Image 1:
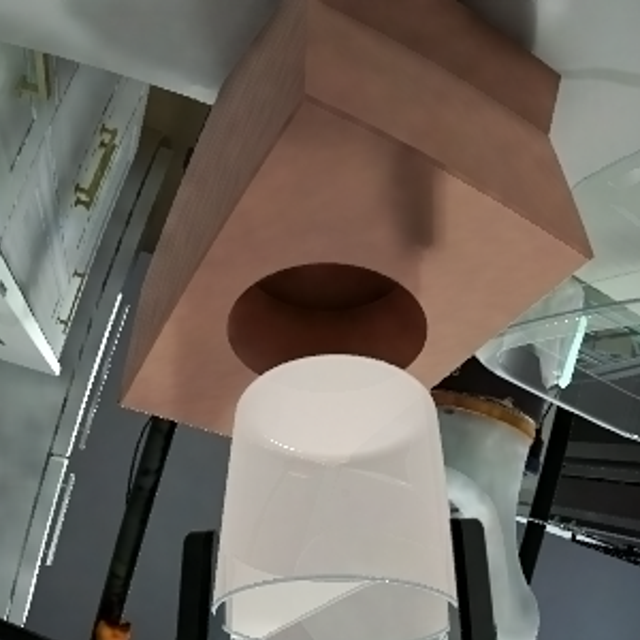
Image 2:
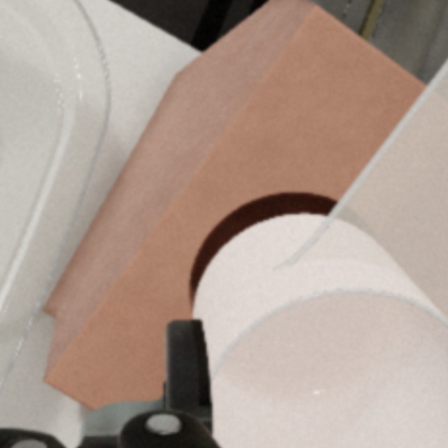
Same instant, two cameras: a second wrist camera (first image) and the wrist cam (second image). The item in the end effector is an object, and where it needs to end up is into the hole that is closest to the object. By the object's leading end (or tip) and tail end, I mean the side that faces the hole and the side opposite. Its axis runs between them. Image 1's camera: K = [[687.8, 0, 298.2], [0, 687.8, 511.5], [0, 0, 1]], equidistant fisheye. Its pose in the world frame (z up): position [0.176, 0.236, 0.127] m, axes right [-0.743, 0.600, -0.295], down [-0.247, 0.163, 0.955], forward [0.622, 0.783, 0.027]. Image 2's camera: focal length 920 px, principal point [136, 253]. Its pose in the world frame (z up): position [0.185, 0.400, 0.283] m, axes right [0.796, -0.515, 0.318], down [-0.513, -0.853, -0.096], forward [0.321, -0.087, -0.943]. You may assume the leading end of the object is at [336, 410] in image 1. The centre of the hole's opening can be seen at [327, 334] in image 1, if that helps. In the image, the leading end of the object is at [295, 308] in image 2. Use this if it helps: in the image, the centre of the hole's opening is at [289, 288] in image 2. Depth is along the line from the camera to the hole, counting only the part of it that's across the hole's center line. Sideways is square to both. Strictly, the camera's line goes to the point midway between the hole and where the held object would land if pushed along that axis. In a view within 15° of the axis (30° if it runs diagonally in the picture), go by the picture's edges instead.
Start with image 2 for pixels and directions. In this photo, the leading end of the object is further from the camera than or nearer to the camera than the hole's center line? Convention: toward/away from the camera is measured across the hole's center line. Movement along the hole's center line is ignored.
Nearer
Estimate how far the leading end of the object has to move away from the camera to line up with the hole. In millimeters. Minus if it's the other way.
3.6
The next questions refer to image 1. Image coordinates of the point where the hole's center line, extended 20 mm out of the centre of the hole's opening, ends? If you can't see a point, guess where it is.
[326, 404]
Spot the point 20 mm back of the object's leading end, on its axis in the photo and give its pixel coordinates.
[336, 490]
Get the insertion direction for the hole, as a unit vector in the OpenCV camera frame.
[0.02, -0.90, 0.43]
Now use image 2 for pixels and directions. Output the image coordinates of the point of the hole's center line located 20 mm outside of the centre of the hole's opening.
[303, 323]
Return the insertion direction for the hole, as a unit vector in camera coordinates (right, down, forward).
[0.00, -0.33, 0.94]
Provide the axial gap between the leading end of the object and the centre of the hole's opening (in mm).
19.5 mm
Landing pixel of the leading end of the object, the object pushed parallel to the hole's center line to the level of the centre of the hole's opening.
[281, 275]
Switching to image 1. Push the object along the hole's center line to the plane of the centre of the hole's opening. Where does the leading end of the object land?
[335, 343]
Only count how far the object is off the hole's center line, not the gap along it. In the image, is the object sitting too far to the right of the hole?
Yes
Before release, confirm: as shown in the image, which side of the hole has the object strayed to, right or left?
Right
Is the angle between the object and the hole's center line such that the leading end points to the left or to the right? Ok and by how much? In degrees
0°
